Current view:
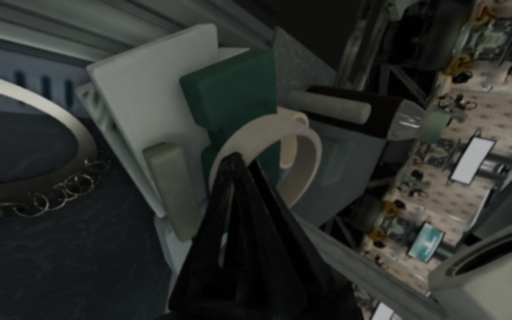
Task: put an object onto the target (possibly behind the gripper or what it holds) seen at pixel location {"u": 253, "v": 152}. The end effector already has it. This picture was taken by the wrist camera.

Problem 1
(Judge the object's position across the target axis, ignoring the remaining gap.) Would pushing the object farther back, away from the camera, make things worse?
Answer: No
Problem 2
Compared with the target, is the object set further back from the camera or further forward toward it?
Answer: Further forward
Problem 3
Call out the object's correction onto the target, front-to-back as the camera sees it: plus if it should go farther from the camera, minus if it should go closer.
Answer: +20 mm
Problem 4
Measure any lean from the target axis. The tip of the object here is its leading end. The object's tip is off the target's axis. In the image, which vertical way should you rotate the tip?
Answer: Down
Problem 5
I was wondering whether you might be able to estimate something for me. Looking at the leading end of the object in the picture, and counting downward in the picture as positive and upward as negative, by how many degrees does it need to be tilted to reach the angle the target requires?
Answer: +11.6°
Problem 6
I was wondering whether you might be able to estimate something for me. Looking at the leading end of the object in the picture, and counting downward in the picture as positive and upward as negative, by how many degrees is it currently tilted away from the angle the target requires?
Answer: -11.6°
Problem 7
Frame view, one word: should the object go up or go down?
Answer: up
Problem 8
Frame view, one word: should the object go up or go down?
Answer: up
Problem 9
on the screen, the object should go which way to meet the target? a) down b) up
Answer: b
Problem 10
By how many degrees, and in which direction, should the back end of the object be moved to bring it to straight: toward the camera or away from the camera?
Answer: 4.6°, away from the camera
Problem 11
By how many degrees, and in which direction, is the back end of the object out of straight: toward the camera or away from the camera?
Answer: 4.6°, toward the camera
